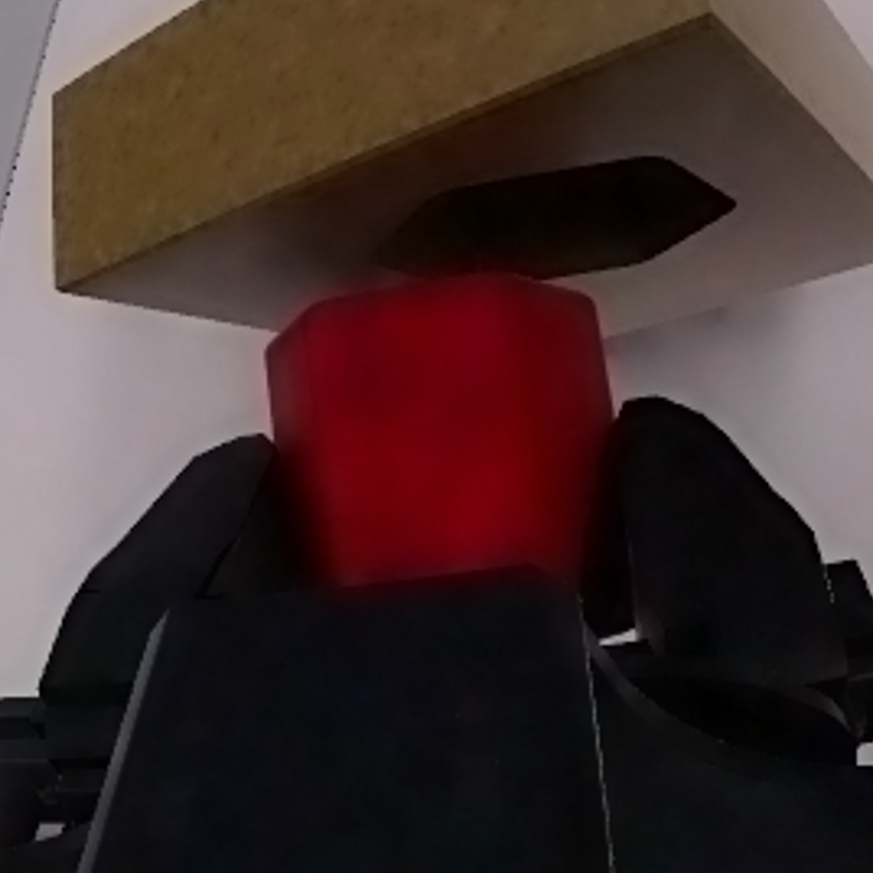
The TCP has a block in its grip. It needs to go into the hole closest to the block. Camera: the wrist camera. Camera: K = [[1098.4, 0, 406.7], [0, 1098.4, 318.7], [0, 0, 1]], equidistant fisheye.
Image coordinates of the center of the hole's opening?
[554, 232]
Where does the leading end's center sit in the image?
[427, 316]
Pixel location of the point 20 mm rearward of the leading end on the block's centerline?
[448, 473]
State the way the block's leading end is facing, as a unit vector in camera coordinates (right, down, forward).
[-0.13, -0.97, 0.22]
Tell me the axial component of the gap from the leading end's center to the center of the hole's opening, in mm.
7
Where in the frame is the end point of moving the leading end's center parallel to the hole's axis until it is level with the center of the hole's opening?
[421, 267]
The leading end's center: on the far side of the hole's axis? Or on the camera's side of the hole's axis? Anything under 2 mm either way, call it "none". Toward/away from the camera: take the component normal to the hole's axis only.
Far side
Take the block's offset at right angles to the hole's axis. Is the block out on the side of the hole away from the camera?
Yes
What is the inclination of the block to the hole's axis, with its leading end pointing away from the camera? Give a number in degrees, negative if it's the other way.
-1.6
